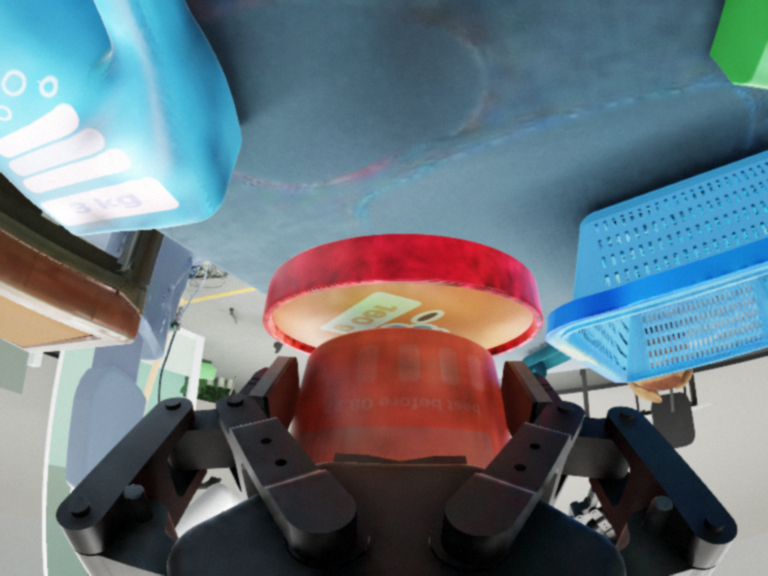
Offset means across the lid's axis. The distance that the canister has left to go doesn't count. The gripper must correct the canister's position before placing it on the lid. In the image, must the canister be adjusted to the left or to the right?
To the right

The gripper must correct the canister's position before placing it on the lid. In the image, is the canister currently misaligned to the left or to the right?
To the left

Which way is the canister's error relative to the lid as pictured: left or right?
Left

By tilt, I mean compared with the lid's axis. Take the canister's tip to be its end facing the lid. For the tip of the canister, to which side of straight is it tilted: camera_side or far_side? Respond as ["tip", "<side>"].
["tip", "far_side"]

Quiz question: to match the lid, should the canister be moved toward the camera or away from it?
Toward it

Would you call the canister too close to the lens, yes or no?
No
